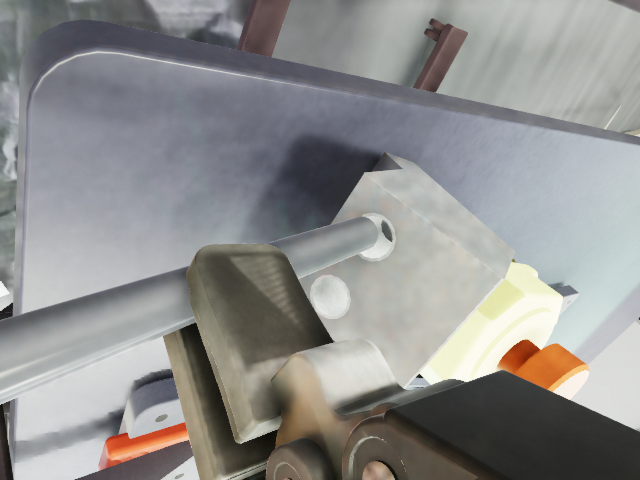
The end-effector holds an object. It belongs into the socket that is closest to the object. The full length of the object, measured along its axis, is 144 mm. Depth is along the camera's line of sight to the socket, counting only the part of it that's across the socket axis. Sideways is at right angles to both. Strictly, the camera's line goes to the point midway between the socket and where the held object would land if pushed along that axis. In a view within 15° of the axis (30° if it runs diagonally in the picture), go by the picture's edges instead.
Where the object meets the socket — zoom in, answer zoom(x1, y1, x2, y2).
zoom(300, 170, 420, 290)
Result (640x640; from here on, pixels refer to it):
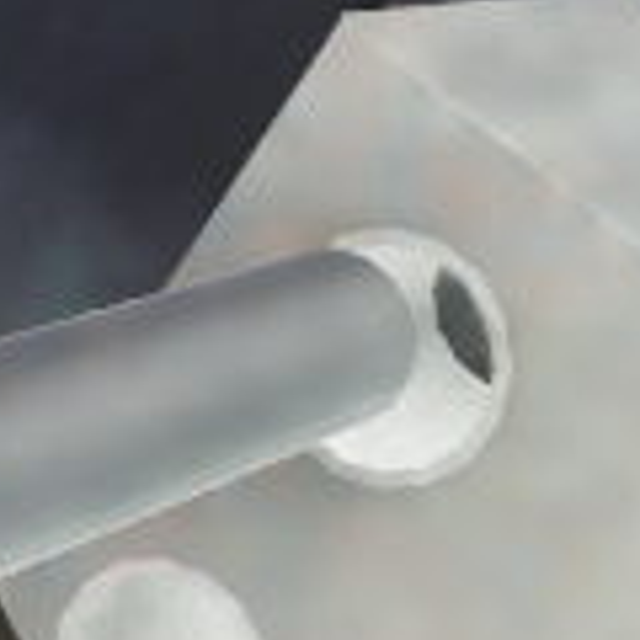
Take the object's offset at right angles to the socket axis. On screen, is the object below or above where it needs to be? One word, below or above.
above
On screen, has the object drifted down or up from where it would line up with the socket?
Up
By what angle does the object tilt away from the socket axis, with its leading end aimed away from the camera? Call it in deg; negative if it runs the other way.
-8
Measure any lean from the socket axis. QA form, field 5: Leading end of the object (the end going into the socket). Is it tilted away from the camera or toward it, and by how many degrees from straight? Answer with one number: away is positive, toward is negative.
-8°
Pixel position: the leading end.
(351, 333)
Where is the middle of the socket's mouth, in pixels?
(386, 359)
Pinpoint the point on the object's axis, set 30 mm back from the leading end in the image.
(69, 436)
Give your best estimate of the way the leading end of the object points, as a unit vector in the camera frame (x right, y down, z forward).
[0.56, -0.19, 0.80]
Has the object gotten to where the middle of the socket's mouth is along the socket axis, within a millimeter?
No
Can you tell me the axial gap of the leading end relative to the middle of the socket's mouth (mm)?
5 mm
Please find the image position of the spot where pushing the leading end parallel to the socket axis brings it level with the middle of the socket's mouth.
(379, 322)
